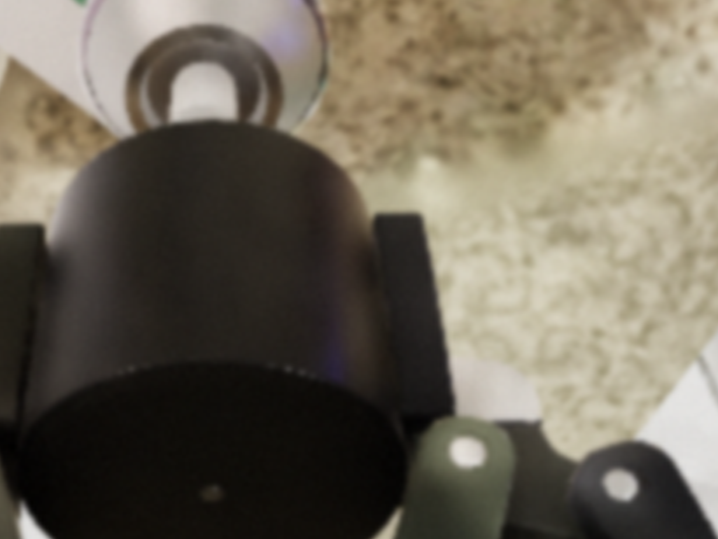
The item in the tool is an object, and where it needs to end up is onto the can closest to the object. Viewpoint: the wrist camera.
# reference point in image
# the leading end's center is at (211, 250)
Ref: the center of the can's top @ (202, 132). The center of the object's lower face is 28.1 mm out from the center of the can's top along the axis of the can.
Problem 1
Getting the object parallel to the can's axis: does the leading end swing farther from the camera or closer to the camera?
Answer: Farther
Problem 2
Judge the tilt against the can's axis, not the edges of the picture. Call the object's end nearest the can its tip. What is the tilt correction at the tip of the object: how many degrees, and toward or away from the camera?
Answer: 8° away from the camera
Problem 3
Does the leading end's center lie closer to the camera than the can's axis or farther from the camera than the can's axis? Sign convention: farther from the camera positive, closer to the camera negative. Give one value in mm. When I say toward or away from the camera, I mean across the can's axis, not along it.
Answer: 6.1
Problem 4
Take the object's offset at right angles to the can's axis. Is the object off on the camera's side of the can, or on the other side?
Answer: the other side
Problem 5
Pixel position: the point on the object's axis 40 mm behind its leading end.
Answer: (211, 449)
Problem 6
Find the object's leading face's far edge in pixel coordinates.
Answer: (209, 359)
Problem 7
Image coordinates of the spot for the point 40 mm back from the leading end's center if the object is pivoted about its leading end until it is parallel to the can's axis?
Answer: (210, 420)
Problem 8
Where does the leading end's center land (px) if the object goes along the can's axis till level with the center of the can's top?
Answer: (212, 162)
